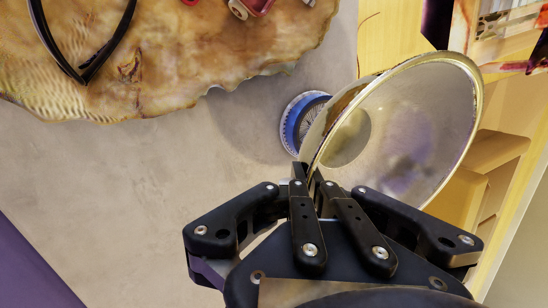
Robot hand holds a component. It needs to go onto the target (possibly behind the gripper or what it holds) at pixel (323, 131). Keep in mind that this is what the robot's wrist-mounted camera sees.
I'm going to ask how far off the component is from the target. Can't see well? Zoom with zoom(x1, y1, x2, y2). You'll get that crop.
zoom(260, 30, 450, 220)
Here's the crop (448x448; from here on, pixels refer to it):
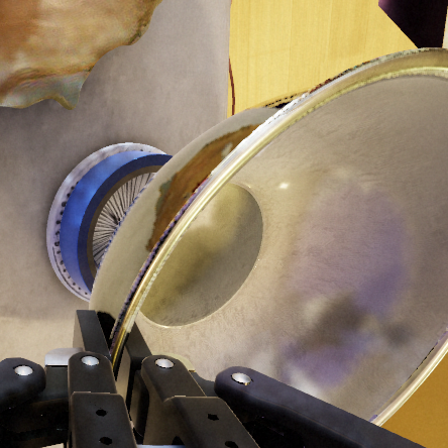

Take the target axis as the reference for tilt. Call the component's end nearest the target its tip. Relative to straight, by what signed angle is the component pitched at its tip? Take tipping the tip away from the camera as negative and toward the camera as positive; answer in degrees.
+3.1°

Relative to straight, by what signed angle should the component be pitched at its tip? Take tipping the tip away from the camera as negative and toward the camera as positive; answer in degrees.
-3.1°

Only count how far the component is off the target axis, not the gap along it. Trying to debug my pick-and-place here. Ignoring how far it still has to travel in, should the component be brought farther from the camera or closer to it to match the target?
Closer

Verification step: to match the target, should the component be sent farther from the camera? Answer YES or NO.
NO

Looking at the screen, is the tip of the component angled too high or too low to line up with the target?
Too high

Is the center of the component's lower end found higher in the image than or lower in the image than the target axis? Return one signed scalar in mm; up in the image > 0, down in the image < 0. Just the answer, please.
-0.1
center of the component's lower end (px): (198, 258)
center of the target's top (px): (149, 238)
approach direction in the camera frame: [-0.37, -0.34, 0.87]
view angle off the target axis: 38.3°
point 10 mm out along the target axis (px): (159, 242)
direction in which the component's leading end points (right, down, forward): [-0.36, -0.46, 0.81]
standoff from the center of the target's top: 37.4 mm
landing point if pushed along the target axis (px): (155, 241)
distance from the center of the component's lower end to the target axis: 4.6 mm
